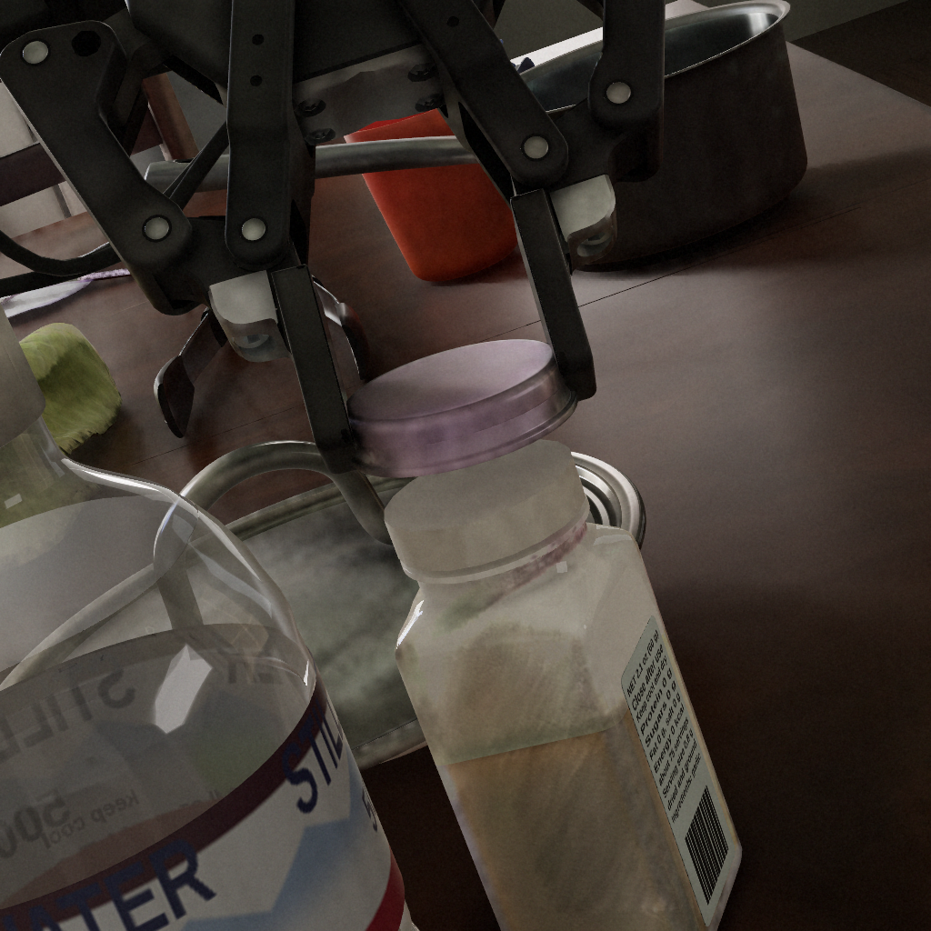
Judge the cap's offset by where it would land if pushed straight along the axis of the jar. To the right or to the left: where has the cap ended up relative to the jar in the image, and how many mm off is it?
To the right, 1.2 mm

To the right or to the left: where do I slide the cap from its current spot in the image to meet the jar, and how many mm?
To the left, 1.2 mm

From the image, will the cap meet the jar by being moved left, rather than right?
Yes

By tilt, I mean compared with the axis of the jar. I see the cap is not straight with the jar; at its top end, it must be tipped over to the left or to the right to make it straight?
It must be tipped to the left.

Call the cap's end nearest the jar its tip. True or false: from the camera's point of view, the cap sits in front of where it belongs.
True

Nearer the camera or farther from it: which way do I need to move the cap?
Farther from it.

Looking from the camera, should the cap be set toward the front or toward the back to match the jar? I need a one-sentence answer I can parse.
It should be set toward the back.
